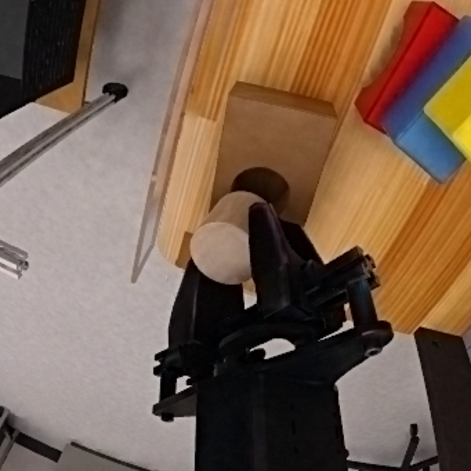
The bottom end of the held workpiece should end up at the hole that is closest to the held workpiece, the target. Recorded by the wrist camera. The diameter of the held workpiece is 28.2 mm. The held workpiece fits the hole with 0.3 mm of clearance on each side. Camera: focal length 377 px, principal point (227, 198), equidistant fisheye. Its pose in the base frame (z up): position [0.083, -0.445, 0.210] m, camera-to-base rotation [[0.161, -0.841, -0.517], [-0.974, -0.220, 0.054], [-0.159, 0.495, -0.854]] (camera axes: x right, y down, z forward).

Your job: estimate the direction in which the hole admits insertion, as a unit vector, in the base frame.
[0.00, 0.00, -1.00]
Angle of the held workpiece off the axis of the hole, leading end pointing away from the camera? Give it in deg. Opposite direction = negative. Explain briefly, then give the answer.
Leading end at (244, 219)
20 mm back along its center line: (231, 242)
If it were straight, that would be at (238, 246)
The difference has a component of 2.5 px nearer to the camera
At about 1.96 px/mm, that's 2.5 / 1.96 = 1.3 mm
Its back end leans asin(1.3 / 20) = 4° that way, so its leading end points further from the camera
Answer: 4
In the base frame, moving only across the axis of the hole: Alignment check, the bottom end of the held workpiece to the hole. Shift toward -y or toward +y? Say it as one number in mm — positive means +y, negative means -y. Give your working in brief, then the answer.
Move to the right ≈ 4.7 mm, along [0.03, -1.00, 0.00]
Move further from the camera ≈ -4.8 mm, along [-1.00, -0.03, 0.00]
y: 4.7 × -1.0 + -4.8 × -0.03 = -4.6 mm
Answer: -4.6
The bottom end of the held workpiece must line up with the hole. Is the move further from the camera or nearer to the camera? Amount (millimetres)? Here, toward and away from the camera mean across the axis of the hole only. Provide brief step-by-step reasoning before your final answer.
Leading end at (244, 219), hole at (260, 194)
Gap along the axis ≈ 16.7 mm
Pushed straight in, it lands at (248, 201)
Its miss has a component of 8.6 px further from the camera
Scale that way ≈ 1.8 px/mm
Offset = 8.6 / 1.8 = 4.8 mm
Answer: 4.8 mm nearer
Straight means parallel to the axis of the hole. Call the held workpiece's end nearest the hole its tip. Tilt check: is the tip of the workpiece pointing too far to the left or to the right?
right
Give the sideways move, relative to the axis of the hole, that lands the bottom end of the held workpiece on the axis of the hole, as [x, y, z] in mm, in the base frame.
[4.9, -4.5, 0.0]
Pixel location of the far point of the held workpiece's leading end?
(239, 245)
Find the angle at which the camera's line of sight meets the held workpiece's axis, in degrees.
32
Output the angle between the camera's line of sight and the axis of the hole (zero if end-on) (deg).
30
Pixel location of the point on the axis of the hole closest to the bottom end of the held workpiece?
(256, 213)
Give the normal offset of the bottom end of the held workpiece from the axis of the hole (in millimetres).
6.7
